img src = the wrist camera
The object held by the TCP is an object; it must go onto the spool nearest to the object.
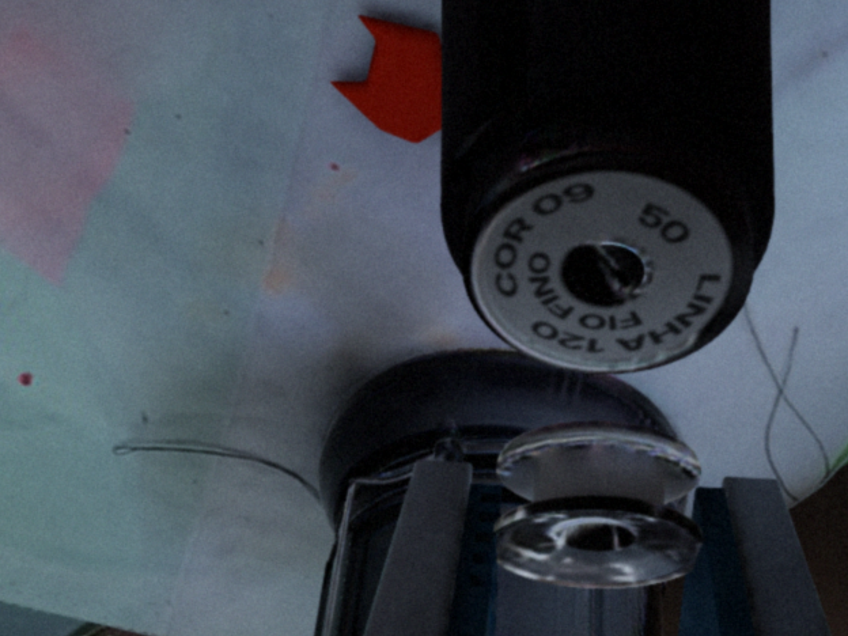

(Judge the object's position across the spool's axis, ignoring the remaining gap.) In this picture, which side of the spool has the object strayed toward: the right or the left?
It has strayed toward the left.
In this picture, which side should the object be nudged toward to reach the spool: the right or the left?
It should be nudged toward the right.
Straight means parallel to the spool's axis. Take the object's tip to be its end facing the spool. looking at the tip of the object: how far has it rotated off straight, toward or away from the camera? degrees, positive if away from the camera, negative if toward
-15.8°
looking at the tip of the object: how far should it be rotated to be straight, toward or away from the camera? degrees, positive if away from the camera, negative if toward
+15.8°
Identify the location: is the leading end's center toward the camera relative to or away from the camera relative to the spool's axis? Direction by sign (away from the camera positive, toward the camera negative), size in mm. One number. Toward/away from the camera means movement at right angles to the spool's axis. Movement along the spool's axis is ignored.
7.8
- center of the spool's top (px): (607, 273)
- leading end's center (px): (598, 465)
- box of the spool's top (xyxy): [462, 151, 754, 375]
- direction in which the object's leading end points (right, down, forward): [0.02, -0.91, 0.41]
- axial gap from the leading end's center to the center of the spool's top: 20.8 mm
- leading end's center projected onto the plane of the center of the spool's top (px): (600, 325)
